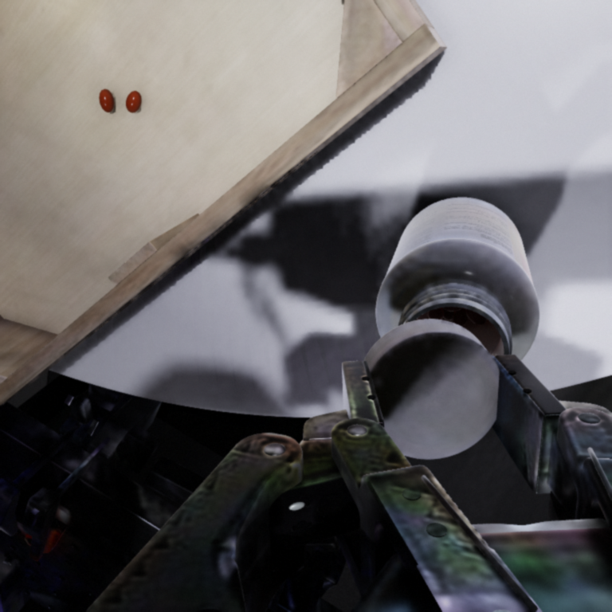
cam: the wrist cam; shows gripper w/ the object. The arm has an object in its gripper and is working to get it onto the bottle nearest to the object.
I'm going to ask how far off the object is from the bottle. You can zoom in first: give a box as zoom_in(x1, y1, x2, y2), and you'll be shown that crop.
zoom_in(300, 250, 580, 530)
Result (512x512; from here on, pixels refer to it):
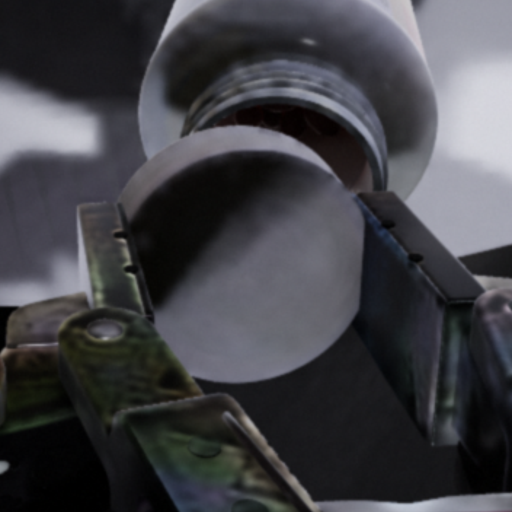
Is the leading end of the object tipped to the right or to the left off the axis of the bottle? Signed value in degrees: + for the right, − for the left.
-16
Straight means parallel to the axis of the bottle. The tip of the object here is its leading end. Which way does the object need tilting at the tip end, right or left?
Right
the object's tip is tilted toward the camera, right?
no
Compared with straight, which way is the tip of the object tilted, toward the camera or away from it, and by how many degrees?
Away from the camera, 8°
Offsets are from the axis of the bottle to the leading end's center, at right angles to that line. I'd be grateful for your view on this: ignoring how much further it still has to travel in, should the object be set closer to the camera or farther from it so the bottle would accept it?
closer
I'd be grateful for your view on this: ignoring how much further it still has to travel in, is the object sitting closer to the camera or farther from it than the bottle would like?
farther
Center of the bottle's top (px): (277, 186)
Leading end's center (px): (229, 241)
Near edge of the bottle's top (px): (288, 94)
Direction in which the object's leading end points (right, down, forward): [-0.02, -0.29, 0.96]
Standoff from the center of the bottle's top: 13 mm
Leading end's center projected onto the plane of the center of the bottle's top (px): (235, 202)
